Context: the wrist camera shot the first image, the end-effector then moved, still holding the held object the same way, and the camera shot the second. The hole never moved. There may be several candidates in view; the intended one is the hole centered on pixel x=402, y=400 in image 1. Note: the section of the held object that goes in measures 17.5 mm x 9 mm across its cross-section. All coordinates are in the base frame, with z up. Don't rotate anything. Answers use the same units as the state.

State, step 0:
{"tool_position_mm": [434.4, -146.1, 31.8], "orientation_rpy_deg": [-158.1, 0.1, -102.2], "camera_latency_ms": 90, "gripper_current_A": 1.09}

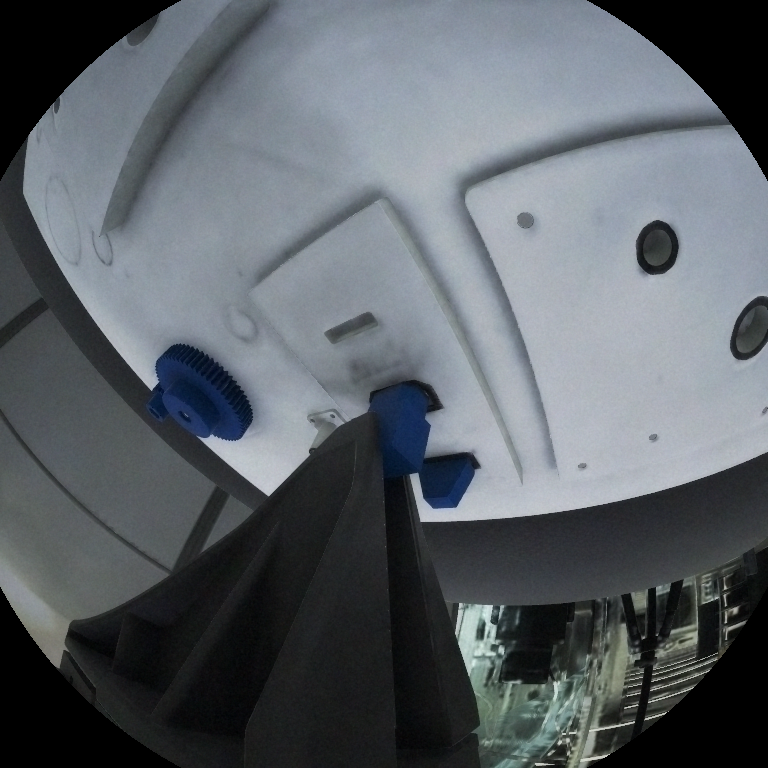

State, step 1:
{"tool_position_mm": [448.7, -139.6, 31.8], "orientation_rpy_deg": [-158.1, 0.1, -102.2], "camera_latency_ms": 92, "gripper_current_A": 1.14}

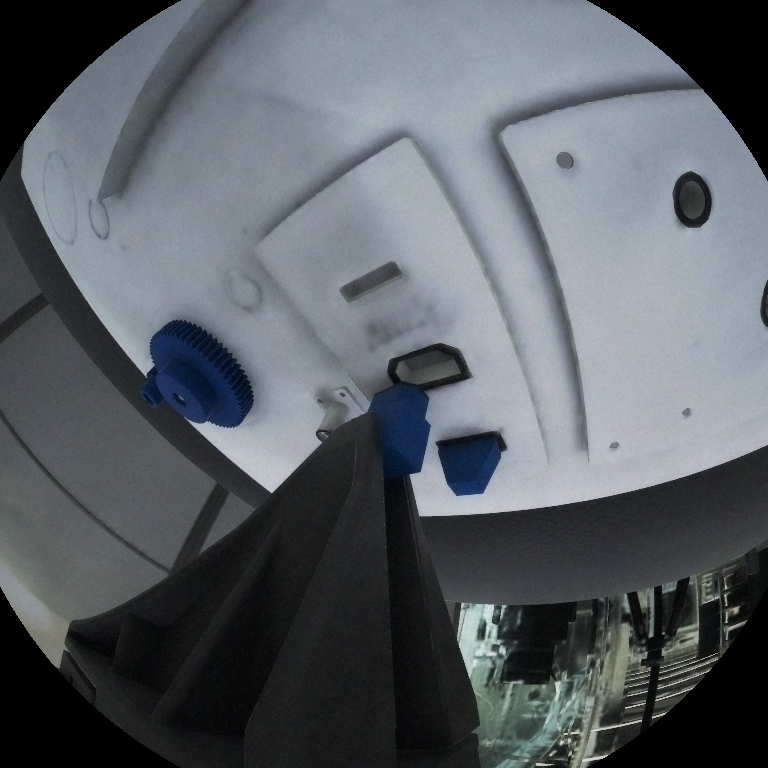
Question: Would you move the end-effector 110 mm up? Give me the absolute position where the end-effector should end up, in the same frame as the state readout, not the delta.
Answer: [448.7, -139.6, 141.8]
